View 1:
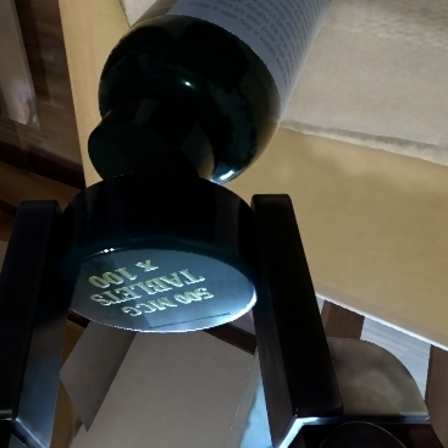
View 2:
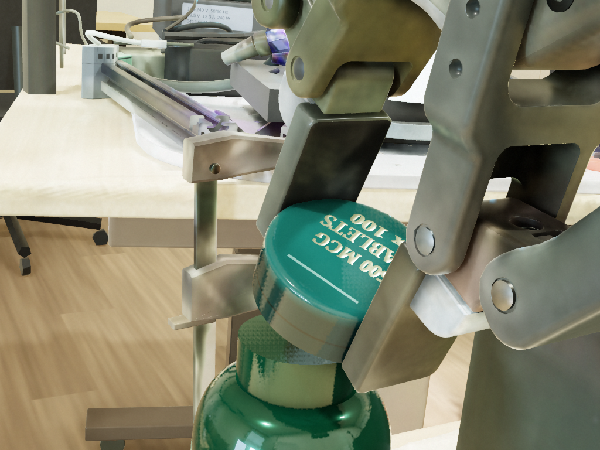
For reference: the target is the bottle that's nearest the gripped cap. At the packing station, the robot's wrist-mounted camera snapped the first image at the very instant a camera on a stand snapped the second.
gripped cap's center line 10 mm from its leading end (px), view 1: [157, 275]
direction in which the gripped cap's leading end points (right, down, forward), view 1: [0.02, -0.72, 0.69]
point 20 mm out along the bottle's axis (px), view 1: [99, 238]
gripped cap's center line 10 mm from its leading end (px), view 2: [349, 266]
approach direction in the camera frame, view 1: [0.42, -0.64, 0.65]
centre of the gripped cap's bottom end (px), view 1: [159, 229]
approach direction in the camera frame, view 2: [-0.08, 0.95, 0.29]
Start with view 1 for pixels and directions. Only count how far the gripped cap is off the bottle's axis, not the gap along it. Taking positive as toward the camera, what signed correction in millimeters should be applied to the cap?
-5.7 mm
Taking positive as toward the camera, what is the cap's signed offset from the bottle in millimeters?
+5.7 mm
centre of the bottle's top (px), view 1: [142, 171]
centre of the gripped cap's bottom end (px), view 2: [337, 298]
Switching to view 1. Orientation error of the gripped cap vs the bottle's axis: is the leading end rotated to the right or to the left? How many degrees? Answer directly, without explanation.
23° left
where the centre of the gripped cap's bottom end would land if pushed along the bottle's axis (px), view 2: [331, 354]
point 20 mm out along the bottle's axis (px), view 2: [307, 258]
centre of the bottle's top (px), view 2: [300, 336]
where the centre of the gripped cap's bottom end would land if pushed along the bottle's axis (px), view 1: [185, 181]
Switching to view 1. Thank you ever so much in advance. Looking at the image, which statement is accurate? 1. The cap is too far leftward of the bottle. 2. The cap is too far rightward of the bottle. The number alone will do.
2
